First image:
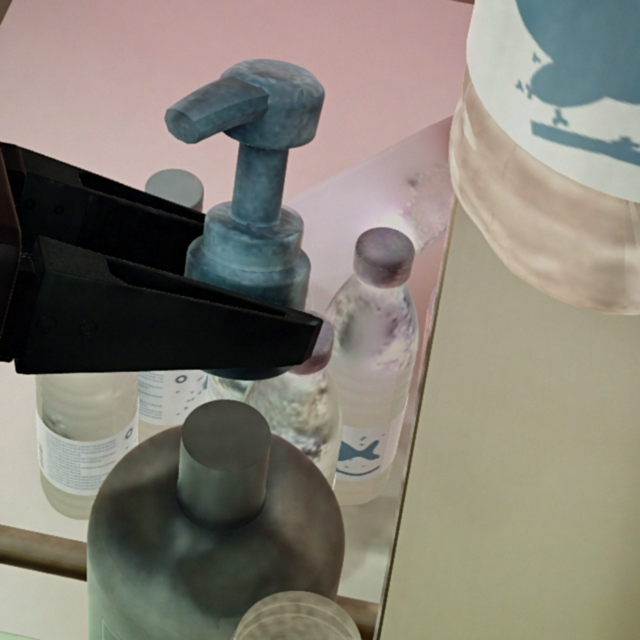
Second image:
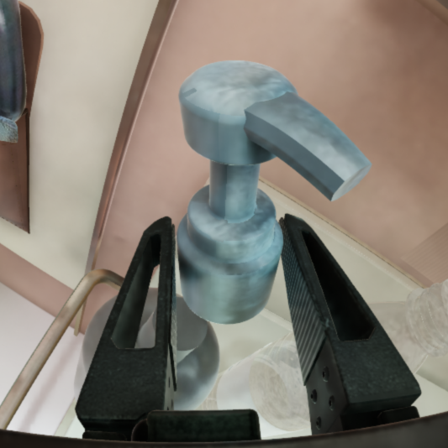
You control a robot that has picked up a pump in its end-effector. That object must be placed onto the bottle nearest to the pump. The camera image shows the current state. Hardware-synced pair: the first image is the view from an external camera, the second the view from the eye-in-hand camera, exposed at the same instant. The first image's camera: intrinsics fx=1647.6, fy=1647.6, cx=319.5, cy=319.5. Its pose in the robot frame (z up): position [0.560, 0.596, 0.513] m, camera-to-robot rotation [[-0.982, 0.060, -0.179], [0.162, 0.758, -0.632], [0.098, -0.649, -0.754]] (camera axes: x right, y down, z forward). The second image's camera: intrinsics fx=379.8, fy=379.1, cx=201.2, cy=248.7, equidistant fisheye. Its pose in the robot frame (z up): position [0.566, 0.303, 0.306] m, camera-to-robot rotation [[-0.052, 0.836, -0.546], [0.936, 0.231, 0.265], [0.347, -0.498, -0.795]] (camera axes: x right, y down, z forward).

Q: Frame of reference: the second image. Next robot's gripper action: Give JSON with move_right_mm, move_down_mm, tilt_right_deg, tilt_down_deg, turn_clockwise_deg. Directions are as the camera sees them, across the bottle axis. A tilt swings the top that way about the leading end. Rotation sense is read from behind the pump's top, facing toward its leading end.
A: {"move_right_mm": -3.5, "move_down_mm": -0.2, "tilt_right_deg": 21, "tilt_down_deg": 7, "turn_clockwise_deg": 0}
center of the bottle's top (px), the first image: (226, 434)
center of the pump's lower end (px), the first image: (237, 351)
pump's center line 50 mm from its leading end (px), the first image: (262, 161)
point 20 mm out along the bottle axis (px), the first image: (230, 387)
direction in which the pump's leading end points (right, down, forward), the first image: [-0.14, 0.88, 0.45]
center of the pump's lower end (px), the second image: (226, 285)
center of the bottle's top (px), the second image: (180, 323)
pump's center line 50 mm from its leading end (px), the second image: (235, 162)
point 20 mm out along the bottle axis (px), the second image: (196, 305)
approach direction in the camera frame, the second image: [-0.35, 0.50, 0.79]
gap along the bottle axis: 3.86 cm
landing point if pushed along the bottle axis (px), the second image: (188, 324)
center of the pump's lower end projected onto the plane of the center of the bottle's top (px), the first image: (228, 445)
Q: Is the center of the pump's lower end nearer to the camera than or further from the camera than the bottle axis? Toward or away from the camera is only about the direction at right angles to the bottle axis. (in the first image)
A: nearer
